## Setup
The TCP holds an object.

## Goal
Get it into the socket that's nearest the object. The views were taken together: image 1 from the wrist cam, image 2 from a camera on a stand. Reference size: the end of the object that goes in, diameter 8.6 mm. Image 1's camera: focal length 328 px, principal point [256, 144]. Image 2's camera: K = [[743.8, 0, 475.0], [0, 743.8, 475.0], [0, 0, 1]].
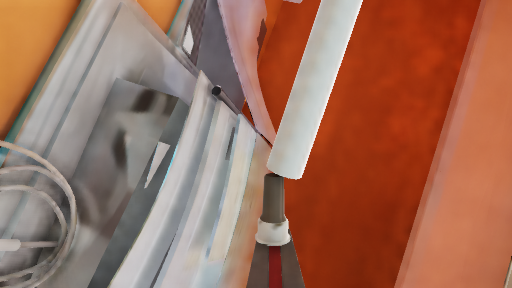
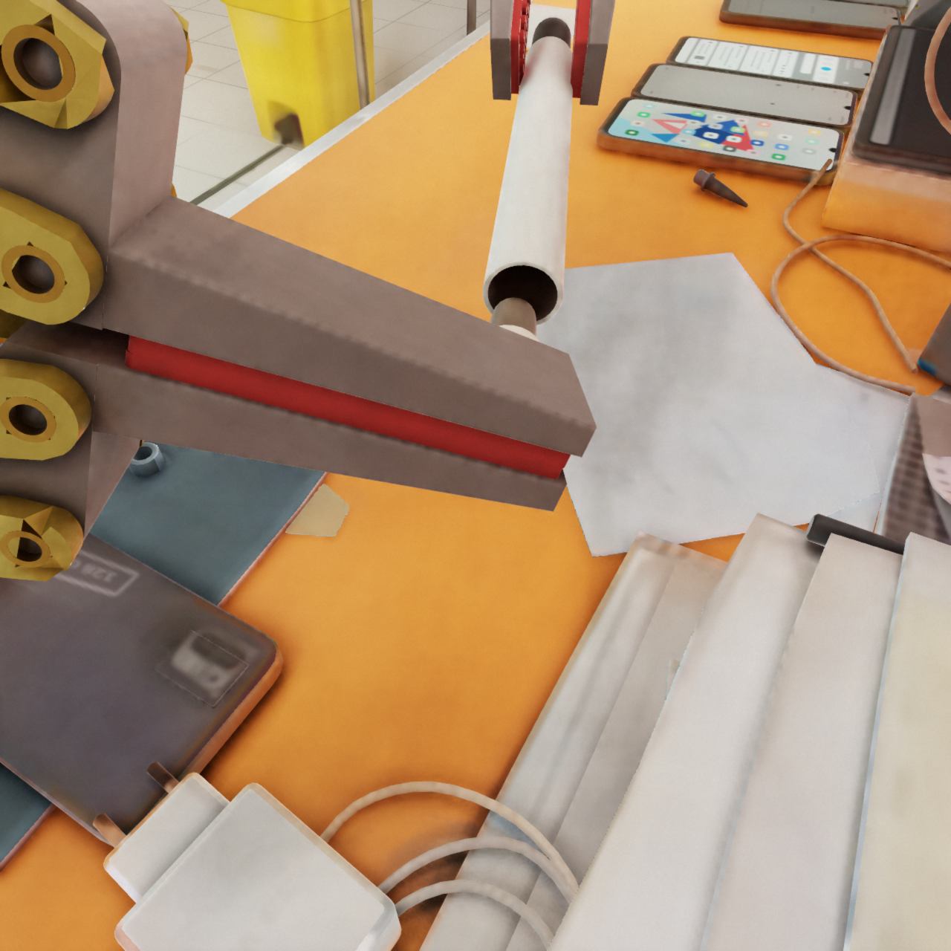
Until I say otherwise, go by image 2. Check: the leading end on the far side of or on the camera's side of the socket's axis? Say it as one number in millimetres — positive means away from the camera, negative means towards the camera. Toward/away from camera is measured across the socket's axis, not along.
+3.2

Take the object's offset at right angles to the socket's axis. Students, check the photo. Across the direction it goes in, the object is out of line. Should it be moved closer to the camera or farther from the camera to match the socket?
Closer

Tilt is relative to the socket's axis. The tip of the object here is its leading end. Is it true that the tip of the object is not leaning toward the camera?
Yes

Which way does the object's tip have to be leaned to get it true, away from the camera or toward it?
Toward
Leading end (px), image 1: [274, 174]
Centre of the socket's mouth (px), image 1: [283, 171]
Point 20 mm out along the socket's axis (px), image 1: [269, 214]
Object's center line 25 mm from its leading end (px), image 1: [272, 232]
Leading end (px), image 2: [514, 317]
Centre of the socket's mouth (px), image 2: [522, 296]
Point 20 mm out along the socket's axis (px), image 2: [513, 367]
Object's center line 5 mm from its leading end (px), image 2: [512, 327]
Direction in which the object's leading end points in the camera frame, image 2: [0.10, -0.55, 0.83]
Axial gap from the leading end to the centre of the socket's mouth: 2.6 mm
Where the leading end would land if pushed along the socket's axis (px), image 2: [515, 309]
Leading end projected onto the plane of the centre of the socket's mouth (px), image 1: [276, 169]

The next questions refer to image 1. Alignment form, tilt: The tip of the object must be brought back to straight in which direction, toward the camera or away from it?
The tip must be brought back 2.5° toward the camera.
